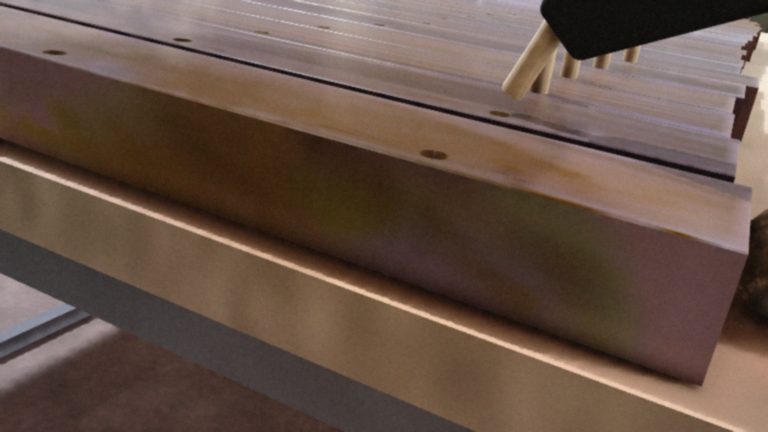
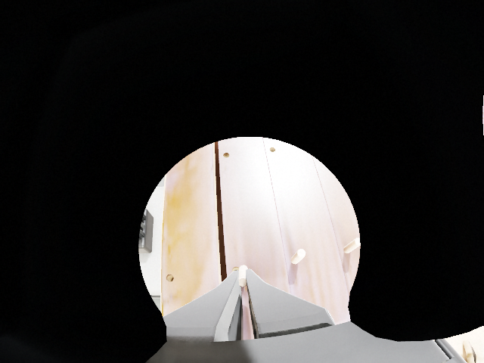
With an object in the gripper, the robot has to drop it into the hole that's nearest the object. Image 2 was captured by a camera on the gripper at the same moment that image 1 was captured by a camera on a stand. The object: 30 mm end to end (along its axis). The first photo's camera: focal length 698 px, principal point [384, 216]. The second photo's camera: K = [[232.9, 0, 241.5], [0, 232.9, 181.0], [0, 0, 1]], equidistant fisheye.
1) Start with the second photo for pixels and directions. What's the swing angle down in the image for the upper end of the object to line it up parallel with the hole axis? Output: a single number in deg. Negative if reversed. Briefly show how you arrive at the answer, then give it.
Leading end at [243, 269]
30 mm back along its center line: [242, 282]
If it were straight, that would be at [243, 259]
The difference has a component of 22.5 px down in the image
At about 1.86 px/mm, that's 22.5 / 1.86 = 12.1 mm
Its upper end leans asin(12.1 / 30) = 24° that way, so its leading end points up in the image
Answer: -24
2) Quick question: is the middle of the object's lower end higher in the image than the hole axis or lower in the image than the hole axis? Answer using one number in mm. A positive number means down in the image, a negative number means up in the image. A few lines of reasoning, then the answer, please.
Leading end at [243, 269], hole at [236, 270]
Gap along the axis ≈ 4.1 mm
Pushed straight in, it lands at [243, 270]
Its miss has a component of 0.4 px up in the image
Scale that way ≈ 1.46 px/mm
Offset = 0.4 / 1.46 = 0.3 mm
Answer: -0.3
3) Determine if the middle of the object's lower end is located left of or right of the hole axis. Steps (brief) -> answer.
Leading end at [243, 269], hole at [236, 270]
Gap along the axis ≈ 4.1 mm
Pushed straight in, it lands at [243, 270]
Its miss has a component of 7.2 px right
Scale that way ≈ 1.52 px/mm
Offset = 7.2 / 1.52 = 4.7 mm
Answer: Right
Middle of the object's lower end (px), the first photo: [510, 94]
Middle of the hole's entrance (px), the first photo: [500, 114]
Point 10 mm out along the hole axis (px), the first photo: [508, 70]
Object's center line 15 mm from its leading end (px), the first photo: [547, 39]
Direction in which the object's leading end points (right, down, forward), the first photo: [-0.44, 0.72, 0.54]
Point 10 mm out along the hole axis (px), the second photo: [235, 267]
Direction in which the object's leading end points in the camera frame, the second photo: [0.02, 0.14, 0.99]
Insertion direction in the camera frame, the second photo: [0.00, 0.53, 0.85]
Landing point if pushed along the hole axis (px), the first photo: [507, 111]
